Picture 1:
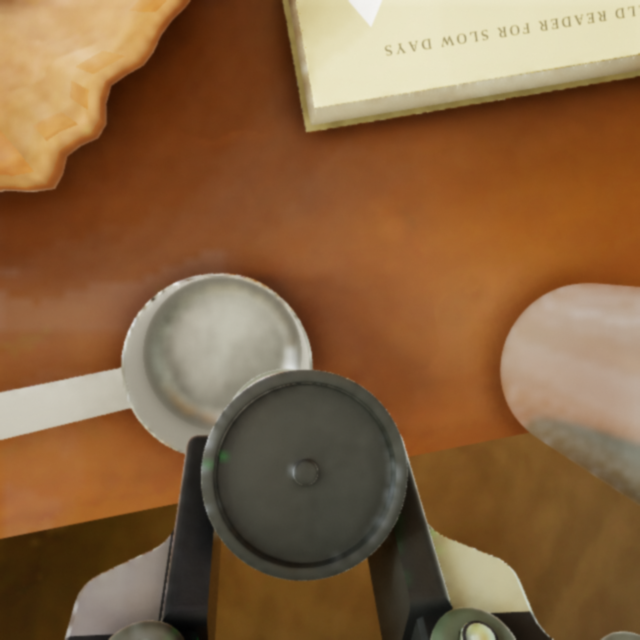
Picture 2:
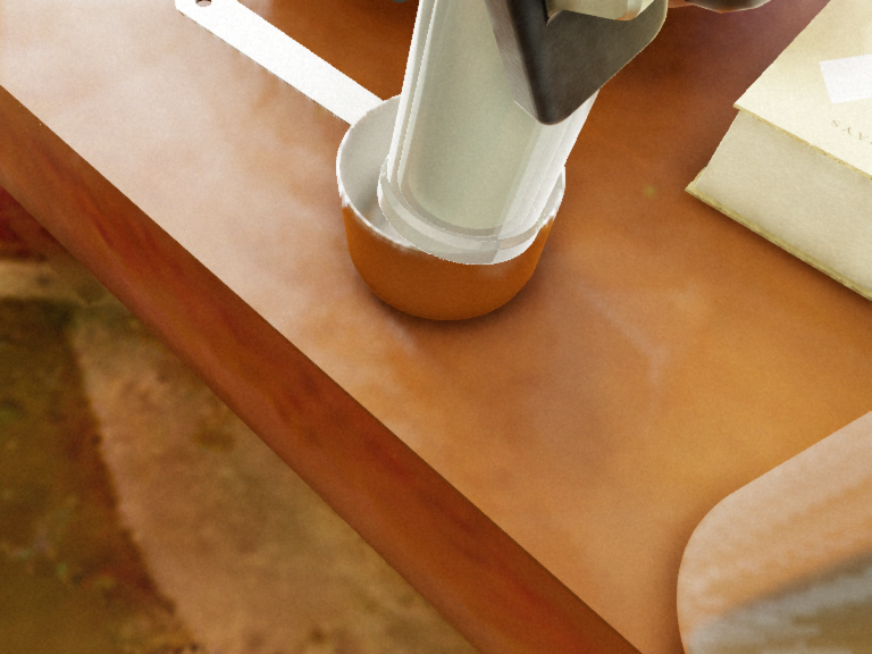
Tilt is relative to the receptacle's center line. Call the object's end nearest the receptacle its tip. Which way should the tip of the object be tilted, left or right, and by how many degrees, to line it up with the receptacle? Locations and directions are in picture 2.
Right, 9 degrees
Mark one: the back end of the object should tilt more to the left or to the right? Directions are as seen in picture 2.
left
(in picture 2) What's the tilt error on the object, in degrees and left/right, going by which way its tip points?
9° left
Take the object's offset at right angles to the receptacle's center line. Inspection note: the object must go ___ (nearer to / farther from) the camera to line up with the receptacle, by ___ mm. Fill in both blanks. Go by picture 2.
Farther from, 23.8 mm
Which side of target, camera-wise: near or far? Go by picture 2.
Near.
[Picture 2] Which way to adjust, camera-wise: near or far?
Far.
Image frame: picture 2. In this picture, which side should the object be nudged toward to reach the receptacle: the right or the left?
It should be nudged toward the left.
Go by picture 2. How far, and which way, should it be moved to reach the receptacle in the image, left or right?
2.6 mm left
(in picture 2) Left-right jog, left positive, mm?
2.6 mm
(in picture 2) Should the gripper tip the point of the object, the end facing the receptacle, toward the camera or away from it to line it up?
Away from it
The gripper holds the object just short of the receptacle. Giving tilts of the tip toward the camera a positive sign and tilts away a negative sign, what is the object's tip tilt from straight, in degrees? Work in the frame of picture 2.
+8°
